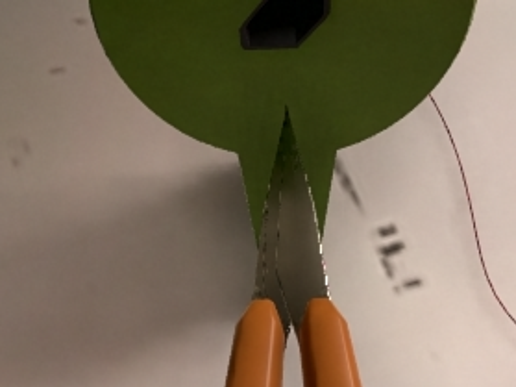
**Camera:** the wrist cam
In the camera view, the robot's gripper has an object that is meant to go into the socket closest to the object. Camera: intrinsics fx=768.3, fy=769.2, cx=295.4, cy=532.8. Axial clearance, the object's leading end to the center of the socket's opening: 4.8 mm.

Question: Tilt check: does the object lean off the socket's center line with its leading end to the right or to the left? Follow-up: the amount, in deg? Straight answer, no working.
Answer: 0 deg
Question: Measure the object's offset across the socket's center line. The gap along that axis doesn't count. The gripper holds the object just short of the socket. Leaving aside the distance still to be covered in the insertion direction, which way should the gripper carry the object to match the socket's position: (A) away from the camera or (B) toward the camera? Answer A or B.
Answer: B
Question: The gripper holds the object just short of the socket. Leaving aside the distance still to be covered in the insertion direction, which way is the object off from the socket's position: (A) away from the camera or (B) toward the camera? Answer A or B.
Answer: A
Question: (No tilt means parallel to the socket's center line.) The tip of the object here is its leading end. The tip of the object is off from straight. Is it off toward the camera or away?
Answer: toward
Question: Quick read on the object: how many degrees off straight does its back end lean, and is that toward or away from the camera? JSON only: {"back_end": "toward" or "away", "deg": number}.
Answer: {"back_end": "away", "deg": 6}
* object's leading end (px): (286, 109)
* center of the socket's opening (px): (284, 21)
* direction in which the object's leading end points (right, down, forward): [-0.03, -0.99, 0.15]
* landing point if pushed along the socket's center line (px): (285, 78)
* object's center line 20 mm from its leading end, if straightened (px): (290, 248)
